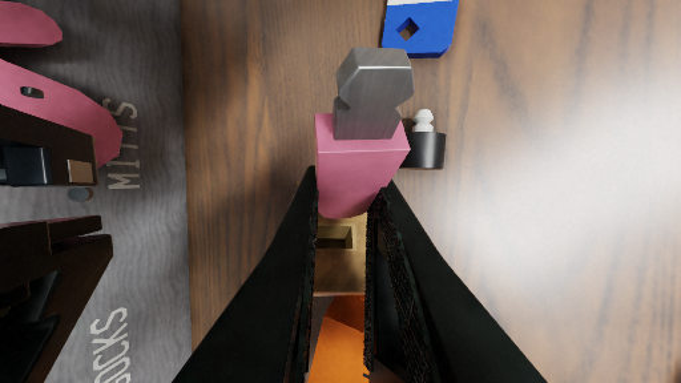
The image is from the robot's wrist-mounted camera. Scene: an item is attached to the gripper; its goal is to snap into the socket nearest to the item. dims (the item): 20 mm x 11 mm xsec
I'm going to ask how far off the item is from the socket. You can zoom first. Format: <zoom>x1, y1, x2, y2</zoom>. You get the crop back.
<zoom>230, 20, 520, 310</zoom>
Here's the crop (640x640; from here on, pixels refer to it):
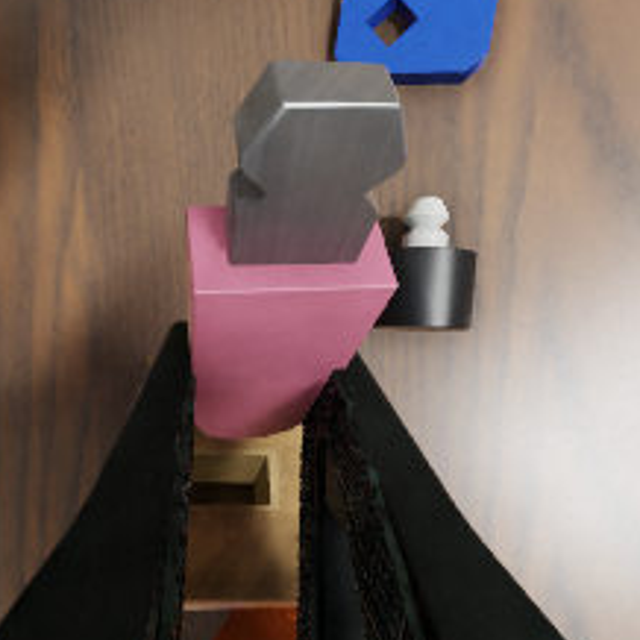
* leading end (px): x=245, y=410
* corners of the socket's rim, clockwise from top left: x=181, y=454, x=268, y=455, x=271, y=504, x=179, y=504
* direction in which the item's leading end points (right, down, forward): [-0.10, 0.44, 0.89]
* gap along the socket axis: 31.0 mm
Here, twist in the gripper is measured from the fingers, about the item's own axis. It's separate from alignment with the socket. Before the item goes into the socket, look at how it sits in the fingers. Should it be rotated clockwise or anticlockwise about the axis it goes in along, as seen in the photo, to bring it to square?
It should be rotated clockwise.
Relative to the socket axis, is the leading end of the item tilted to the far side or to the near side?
far side
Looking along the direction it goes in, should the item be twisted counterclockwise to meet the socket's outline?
No.
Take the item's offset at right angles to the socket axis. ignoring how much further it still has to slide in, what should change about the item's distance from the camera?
make it closer
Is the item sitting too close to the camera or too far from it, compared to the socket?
Too far
